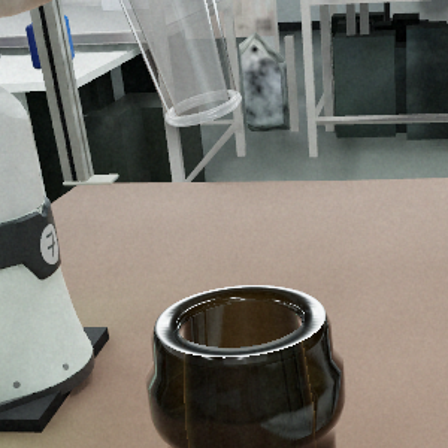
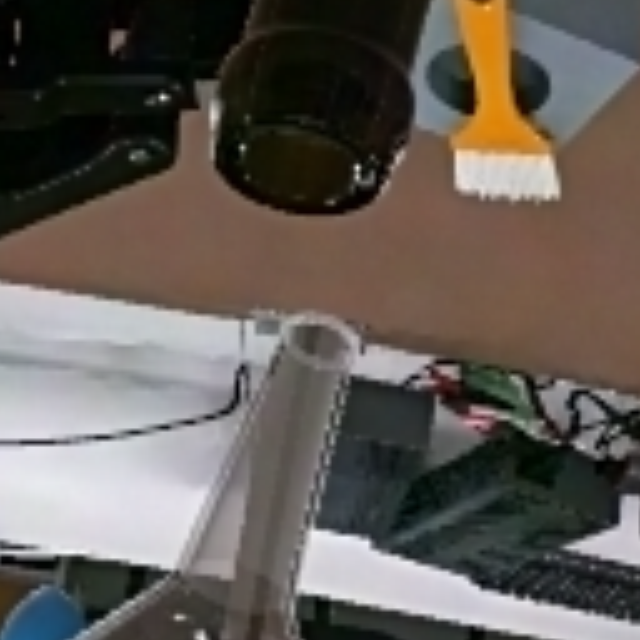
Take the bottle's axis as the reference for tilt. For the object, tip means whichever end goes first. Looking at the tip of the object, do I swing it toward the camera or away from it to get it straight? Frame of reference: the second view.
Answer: Toward
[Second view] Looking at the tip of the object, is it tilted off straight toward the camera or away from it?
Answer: Away
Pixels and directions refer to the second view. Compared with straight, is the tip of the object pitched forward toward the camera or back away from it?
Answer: The tip is pitched back away from the camera.
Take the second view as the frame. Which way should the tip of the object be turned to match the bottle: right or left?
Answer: Left
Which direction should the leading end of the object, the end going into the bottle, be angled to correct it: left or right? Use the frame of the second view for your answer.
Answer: left
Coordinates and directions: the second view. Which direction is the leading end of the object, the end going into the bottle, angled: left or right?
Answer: right
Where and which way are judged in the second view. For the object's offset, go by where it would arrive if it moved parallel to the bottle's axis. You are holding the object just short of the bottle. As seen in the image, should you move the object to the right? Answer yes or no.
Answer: No
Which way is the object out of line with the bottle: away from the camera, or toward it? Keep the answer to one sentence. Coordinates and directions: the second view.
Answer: It is out of line toward the camera.
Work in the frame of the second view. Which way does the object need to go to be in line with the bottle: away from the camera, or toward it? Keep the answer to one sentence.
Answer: It needs to go away from the camera.
